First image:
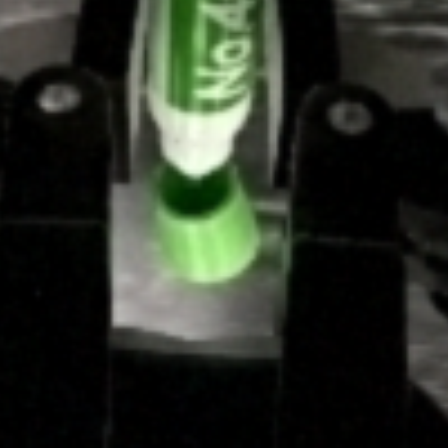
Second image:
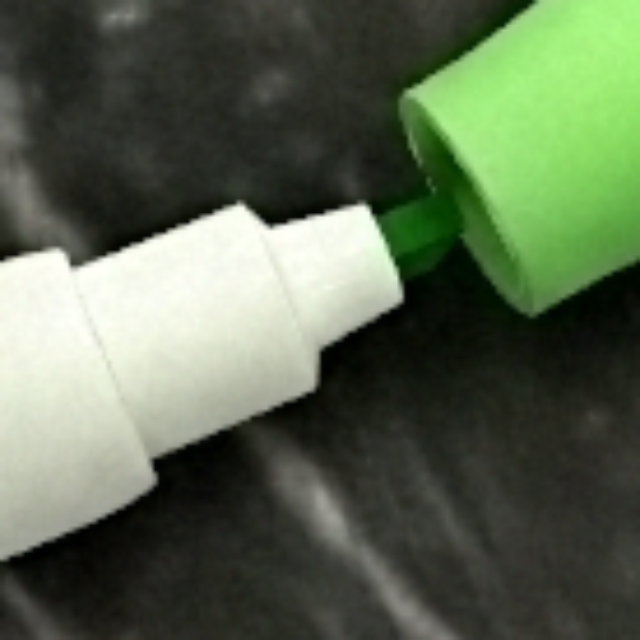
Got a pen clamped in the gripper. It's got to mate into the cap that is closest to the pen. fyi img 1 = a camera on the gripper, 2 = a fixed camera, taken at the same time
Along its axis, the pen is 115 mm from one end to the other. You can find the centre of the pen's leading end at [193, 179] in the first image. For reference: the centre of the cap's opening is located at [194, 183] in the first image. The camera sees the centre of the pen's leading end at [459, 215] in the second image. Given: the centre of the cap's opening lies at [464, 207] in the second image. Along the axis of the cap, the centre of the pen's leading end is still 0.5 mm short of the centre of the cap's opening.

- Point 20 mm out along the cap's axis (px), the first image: [179, 125]
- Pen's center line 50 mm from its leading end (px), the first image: [205, 15]
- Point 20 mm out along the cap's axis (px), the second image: [181, 375]
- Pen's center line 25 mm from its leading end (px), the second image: [78, 372]
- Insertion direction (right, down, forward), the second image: [0.86, -0.50, 0.12]
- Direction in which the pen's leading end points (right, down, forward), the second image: [0.92, -0.38, 0.06]
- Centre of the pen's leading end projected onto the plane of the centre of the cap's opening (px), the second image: [465, 211]
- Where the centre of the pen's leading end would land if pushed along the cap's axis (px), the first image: [194, 181]
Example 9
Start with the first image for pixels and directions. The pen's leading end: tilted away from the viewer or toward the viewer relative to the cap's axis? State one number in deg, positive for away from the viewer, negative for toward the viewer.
2
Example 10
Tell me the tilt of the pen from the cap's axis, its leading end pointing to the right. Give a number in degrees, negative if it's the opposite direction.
-8
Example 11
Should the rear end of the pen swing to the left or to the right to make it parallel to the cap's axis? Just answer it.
Left
